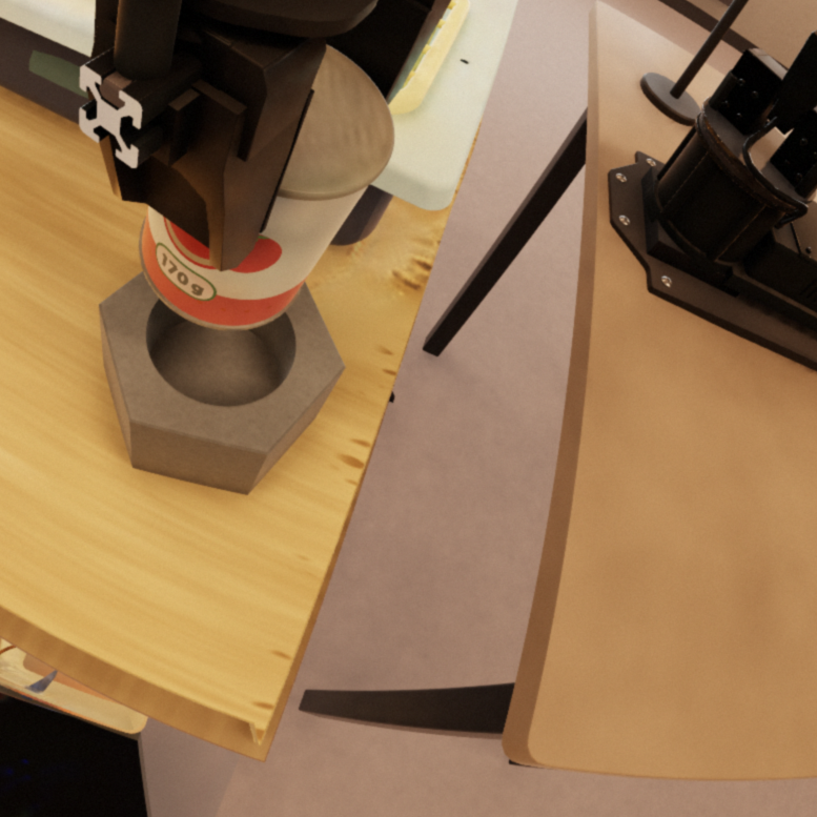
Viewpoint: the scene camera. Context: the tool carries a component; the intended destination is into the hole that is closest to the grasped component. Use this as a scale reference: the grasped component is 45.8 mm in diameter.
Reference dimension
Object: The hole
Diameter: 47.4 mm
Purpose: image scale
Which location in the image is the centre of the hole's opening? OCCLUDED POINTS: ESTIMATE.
(221, 336)

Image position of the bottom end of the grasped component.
(223, 252)

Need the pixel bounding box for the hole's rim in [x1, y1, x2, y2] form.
[145, 274, 295, 406]

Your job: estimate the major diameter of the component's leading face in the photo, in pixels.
170 px

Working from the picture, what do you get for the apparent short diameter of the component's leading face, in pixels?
143 px

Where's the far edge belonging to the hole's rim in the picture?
(234, 277)

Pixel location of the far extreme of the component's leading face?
(240, 188)

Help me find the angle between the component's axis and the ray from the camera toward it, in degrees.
34°

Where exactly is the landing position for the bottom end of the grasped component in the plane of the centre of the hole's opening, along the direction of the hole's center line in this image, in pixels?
(208, 325)

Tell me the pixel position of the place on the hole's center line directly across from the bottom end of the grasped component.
(238, 265)

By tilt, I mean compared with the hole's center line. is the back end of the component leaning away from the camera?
no

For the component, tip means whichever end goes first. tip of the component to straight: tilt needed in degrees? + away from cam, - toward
-6°

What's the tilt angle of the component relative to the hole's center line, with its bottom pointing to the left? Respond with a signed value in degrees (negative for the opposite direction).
+6

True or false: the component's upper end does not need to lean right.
true

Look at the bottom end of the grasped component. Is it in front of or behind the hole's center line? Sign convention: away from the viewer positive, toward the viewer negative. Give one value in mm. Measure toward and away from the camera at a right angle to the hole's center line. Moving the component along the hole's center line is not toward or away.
+3

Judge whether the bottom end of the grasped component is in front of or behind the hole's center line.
behind
